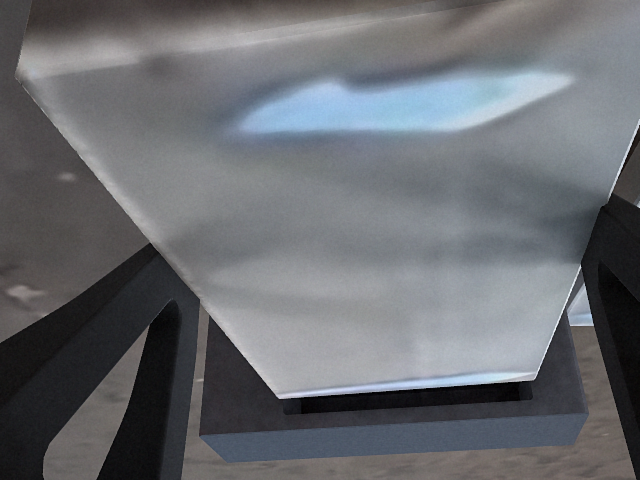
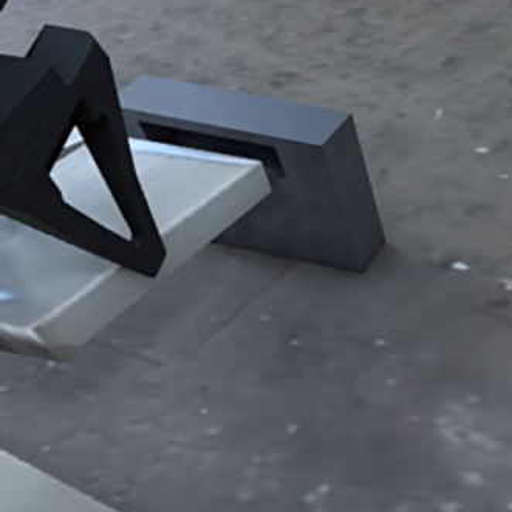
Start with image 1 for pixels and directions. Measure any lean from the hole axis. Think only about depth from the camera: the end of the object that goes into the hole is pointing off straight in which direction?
Away from the camera

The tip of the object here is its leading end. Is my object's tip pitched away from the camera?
Yes.
